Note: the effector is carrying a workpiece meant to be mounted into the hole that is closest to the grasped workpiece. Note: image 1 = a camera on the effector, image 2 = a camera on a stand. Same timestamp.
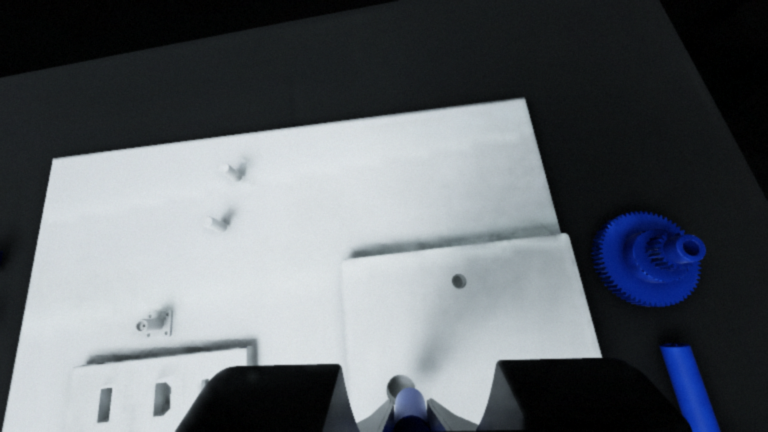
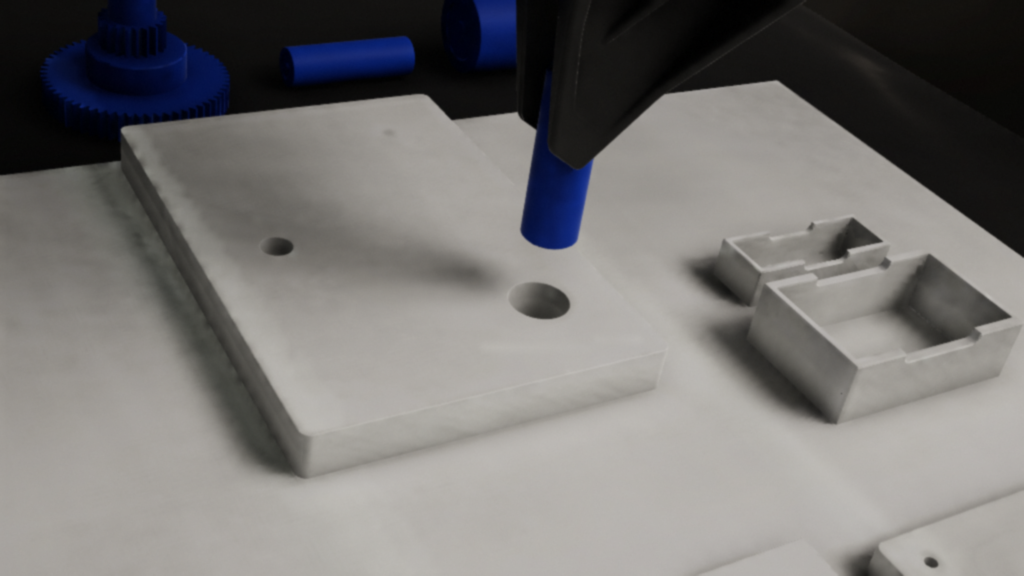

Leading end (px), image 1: [410, 403]
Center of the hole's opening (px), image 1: [401, 390]
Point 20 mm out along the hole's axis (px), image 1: [400, 400]
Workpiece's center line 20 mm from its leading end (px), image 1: [410, 415]
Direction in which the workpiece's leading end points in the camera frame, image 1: [0.06, 0.29, 0.96]
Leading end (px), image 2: [549, 234]
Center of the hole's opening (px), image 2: [538, 299]
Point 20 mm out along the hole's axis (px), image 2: [551, 239]
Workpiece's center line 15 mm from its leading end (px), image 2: [557, 186]
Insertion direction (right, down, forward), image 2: [-0.15, 0.81, 0.56]
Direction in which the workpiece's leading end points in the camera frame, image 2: [-0.13, 0.81, 0.58]
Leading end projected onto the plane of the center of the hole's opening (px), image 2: [538, 288]
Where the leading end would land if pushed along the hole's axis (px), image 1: [409, 394]
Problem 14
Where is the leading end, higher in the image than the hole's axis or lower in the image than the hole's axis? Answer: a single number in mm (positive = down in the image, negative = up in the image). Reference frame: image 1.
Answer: 1.9
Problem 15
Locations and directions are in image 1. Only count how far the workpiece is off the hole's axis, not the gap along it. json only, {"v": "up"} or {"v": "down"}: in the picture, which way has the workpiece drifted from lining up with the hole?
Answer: {"v": "down"}
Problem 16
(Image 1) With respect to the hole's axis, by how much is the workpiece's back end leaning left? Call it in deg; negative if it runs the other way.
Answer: 0.3
